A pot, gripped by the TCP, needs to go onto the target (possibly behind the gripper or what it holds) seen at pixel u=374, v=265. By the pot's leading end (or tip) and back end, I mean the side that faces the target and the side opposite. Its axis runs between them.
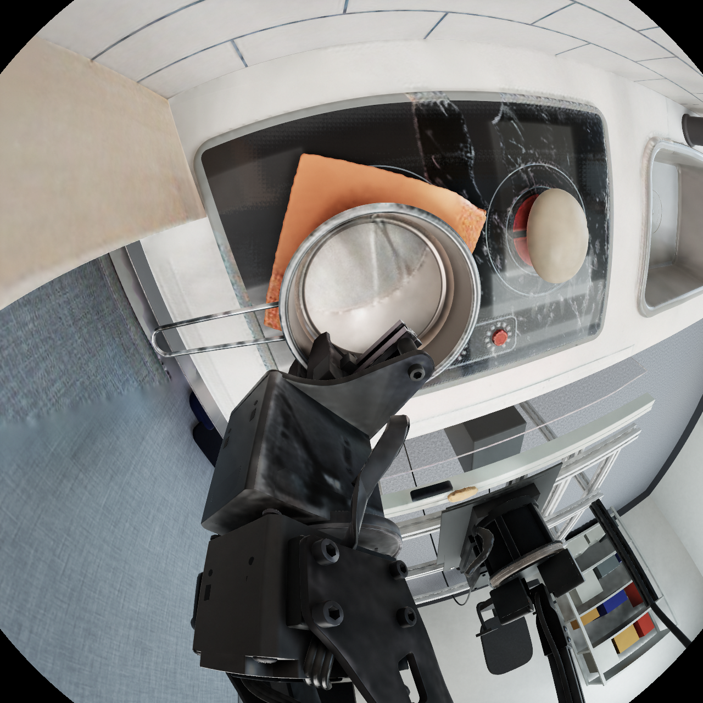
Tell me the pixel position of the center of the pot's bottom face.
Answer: [375, 292]
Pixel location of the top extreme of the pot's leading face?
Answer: [377, 215]
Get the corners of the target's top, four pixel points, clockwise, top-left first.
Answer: [301, 144], [488, 207], [427, 364], [260, 332]
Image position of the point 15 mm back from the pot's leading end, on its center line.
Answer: [380, 301]
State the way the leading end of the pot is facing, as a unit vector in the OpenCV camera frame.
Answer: [-0.11, -0.48, 0.87]
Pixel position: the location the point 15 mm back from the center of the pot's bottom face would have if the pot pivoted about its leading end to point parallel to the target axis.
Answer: [380, 301]
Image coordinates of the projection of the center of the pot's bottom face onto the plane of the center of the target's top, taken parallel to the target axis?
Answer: [374, 290]
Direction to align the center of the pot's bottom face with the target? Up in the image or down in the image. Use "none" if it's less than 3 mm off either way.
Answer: Up
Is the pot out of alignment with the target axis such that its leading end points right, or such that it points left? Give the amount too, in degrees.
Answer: 0 degrees
